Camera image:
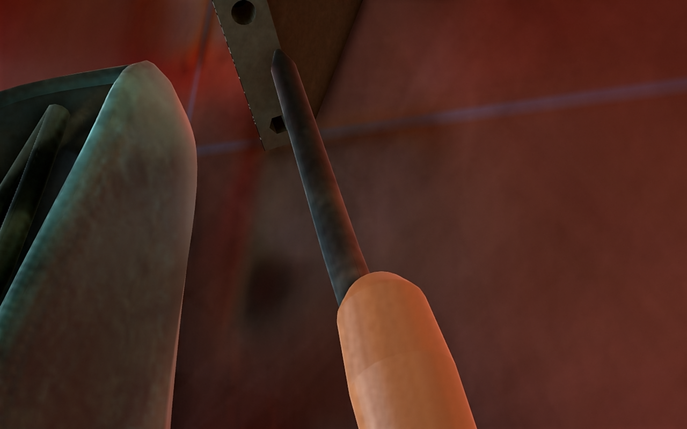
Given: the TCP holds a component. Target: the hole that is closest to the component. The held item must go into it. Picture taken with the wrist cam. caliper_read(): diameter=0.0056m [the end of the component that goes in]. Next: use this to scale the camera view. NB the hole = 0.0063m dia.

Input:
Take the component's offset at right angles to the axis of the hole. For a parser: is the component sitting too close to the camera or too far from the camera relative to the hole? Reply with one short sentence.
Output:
It is too far from the camera.
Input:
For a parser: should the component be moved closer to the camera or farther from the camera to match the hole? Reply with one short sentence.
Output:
It should be moved closer to the camera.
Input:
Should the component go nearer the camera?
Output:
Yes
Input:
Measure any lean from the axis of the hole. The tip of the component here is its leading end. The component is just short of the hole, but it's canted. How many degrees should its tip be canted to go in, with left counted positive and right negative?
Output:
+5°
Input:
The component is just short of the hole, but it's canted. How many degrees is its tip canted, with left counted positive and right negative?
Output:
-5°
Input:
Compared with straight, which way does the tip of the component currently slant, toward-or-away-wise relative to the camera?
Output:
Toward the camera
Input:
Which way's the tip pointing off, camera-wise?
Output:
Toward the camera.
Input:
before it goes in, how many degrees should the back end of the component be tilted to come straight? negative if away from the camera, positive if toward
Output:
+4°
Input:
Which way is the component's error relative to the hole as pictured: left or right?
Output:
Right
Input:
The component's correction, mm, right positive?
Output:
-3.6 mm
